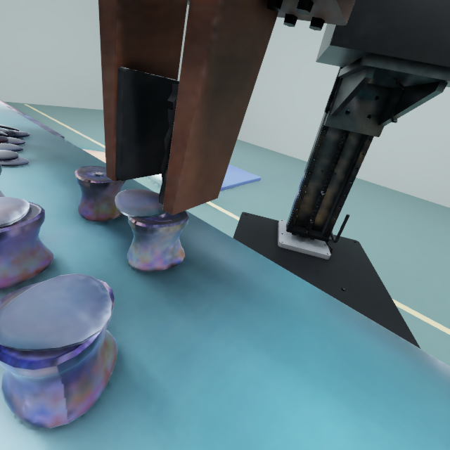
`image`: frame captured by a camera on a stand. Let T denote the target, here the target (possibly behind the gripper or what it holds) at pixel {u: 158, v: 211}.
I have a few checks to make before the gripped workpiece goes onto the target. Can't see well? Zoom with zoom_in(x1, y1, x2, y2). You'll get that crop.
zoom_in(60, 140, 240, 320)
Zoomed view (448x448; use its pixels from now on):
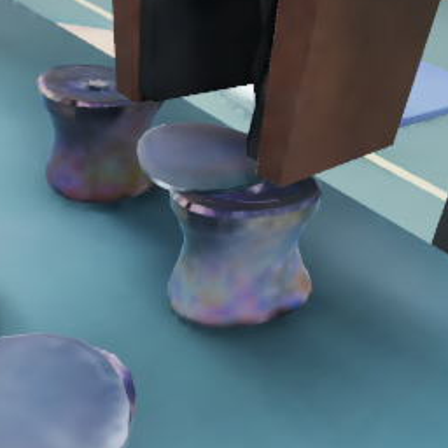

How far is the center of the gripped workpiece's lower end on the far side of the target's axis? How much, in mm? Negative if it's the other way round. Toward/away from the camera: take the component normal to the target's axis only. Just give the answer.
-5.6

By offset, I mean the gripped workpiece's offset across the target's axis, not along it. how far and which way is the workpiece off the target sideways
5.5 mm left

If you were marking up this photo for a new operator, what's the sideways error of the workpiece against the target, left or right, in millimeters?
Left, 5.5 mm

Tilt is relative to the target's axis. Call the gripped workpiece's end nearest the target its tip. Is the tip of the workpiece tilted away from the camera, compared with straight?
Yes

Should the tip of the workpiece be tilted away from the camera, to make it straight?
No

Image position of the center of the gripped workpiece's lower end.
(207, 159)

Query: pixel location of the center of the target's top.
(244, 179)

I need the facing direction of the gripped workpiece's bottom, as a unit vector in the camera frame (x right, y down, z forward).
[-0.22, 0.84, 0.50]

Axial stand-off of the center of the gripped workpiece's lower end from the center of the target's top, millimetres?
5.6 mm

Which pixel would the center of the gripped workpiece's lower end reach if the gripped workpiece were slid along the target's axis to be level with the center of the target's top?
(206, 194)

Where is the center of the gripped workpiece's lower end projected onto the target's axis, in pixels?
(247, 146)
